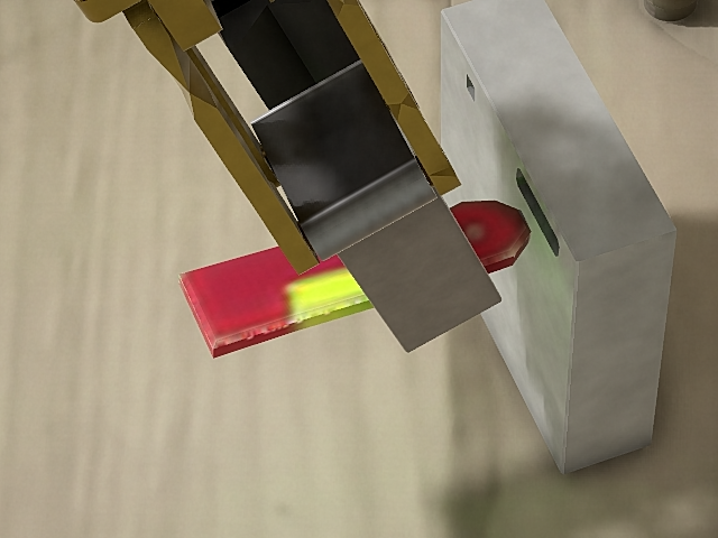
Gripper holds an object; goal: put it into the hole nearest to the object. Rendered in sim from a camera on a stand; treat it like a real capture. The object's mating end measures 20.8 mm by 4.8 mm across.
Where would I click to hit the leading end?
(526, 223)

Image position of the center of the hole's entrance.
(537, 212)

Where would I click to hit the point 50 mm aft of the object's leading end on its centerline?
(296, 288)

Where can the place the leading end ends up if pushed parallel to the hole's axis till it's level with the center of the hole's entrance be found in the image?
(541, 218)

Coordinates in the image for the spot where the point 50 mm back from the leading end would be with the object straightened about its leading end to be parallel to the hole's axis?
(296, 296)

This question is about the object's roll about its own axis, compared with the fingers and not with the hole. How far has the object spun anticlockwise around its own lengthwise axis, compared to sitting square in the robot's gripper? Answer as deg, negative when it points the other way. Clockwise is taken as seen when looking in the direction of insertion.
10

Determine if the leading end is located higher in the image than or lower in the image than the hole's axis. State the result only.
Lower

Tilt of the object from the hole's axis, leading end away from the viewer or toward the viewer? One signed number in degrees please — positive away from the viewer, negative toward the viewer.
3

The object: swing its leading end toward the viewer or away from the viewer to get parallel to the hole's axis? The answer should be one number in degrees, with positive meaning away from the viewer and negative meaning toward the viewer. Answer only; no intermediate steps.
-3

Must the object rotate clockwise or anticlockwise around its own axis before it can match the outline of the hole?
Clockwise

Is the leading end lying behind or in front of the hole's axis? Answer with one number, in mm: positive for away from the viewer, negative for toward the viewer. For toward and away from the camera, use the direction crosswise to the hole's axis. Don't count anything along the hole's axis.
-1.5

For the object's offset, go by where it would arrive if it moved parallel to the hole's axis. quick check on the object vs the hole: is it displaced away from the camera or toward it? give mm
toward the camera, 1.5 mm
